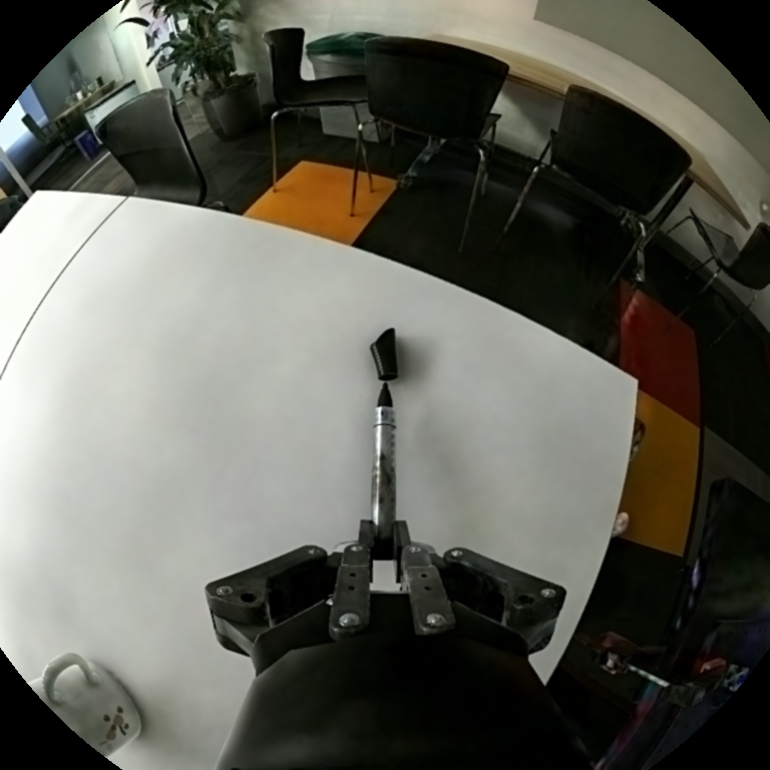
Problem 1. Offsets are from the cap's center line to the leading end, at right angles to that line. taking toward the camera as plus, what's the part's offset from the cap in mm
+7 mm
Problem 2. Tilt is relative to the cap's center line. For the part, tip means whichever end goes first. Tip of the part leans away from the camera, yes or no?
Yes
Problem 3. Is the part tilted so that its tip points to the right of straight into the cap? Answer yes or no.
yes
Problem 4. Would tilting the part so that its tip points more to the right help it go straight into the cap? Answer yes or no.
no
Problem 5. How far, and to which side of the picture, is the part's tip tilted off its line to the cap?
6° to the right
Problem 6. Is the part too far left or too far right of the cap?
left
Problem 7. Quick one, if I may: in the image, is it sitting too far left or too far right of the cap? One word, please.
left
